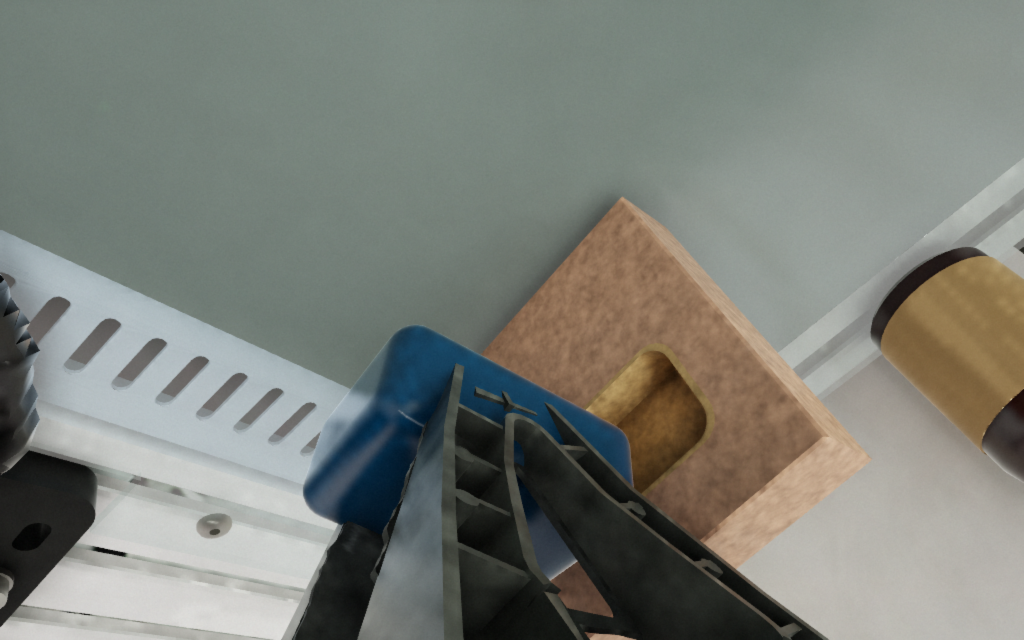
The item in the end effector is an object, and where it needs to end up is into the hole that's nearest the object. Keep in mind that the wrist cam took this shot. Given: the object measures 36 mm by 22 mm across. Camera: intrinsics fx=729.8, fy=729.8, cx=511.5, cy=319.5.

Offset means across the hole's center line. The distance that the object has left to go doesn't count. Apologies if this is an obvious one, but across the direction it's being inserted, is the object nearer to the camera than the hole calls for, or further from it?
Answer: nearer
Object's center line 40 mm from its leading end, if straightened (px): (417, 481)

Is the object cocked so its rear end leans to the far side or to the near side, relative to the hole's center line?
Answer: Far side

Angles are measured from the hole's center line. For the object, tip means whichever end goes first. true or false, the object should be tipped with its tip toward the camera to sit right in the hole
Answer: false
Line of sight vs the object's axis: 59°

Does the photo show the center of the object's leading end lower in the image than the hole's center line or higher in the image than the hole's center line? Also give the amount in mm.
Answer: Lower, 17 mm

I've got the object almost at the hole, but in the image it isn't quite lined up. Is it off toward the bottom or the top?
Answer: bottom
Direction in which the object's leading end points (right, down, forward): [0.83, 0.46, 0.32]
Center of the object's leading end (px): (582, 519)

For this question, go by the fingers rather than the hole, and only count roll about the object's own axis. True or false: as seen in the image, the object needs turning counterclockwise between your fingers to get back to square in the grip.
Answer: True

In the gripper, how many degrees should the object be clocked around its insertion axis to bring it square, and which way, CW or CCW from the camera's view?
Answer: 11° CCW
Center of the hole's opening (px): (619, 441)
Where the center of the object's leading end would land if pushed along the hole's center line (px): (623, 529)

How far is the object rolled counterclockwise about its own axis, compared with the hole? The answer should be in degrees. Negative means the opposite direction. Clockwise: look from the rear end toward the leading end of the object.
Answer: -12

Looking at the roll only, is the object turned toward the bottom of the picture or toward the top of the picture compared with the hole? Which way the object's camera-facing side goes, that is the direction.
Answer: Down
